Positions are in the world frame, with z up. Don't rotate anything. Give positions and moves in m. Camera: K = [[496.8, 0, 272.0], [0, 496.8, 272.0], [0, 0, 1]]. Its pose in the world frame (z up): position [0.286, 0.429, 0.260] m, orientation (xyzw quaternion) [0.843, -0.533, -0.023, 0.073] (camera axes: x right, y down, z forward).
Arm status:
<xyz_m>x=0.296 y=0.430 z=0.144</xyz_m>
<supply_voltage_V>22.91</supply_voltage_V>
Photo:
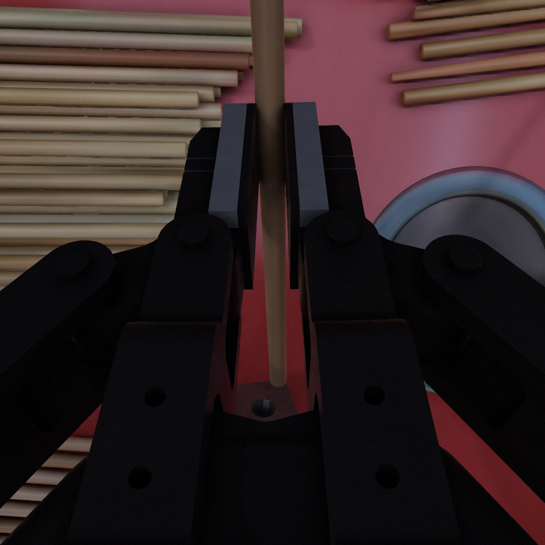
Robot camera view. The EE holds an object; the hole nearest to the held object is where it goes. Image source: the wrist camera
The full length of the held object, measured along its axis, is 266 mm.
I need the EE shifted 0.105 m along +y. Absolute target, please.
x=0.296 y=0.535 z=0.144
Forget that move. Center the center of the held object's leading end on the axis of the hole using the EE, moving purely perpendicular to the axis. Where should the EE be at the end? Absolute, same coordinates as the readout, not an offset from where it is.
x=0.292 y=0.434 z=0.151
